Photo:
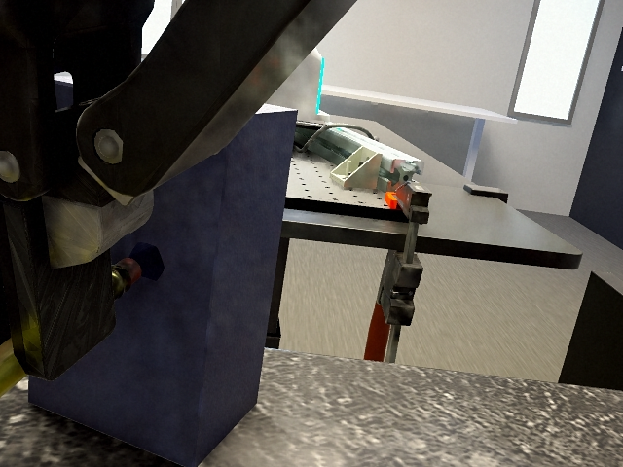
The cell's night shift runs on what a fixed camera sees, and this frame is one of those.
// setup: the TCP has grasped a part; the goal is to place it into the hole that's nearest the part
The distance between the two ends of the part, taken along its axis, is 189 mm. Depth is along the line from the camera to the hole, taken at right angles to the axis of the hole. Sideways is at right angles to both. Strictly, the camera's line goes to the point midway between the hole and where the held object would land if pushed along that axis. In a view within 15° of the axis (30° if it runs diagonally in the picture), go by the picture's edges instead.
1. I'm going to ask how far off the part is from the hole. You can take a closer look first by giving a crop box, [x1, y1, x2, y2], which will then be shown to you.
[90, 210, 190, 310]
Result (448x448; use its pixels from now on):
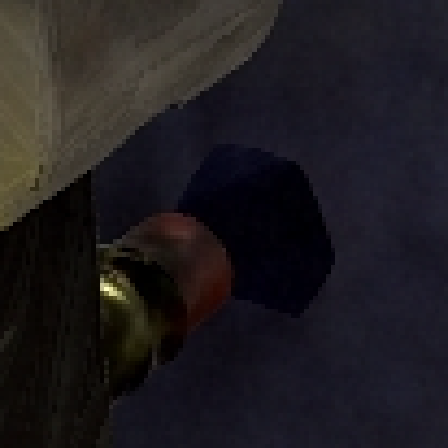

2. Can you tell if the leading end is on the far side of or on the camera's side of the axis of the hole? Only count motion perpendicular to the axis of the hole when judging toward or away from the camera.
Far side

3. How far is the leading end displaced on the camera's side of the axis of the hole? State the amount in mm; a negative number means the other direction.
-1.6

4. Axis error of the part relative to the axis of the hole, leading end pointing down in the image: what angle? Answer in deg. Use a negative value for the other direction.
-11

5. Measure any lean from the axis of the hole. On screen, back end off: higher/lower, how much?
Lower, 11°
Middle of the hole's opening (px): (253, 236)
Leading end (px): (189, 258)
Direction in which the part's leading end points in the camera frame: [0.33, -0.40, 0.86]
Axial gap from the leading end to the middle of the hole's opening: 3.7 mm
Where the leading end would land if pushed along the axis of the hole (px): (231, 240)
